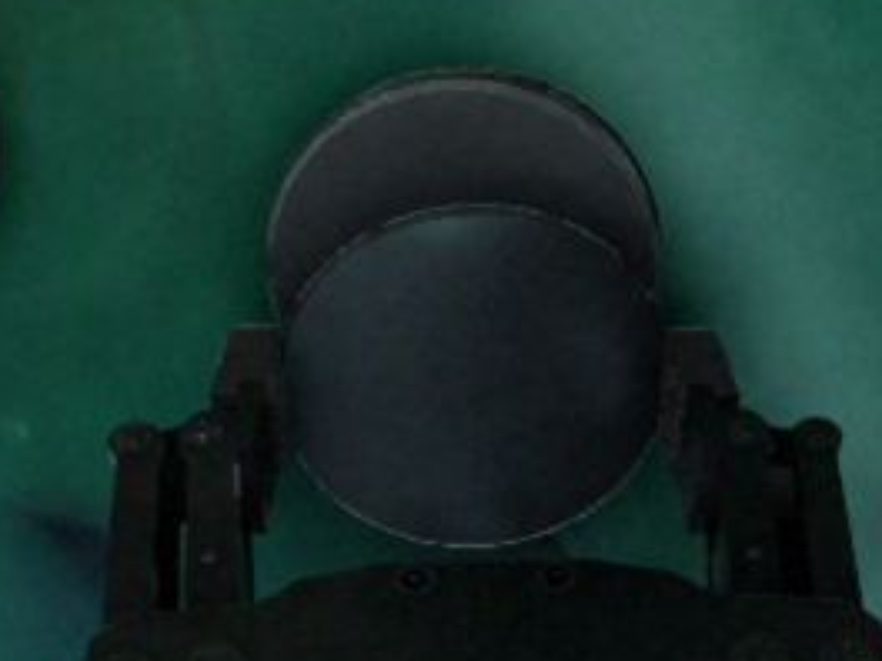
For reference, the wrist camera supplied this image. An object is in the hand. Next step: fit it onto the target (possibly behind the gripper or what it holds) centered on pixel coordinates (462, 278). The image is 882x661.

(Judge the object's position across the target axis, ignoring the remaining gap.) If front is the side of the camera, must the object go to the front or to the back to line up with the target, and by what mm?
To the front, 16.6 mm.

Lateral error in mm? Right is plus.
3.7 mm

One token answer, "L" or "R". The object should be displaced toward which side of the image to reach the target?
L

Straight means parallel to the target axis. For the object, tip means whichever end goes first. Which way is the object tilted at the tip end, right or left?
Left

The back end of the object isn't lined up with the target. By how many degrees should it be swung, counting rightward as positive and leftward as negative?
-5.1°

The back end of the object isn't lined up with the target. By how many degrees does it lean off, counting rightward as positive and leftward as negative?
+5.1°
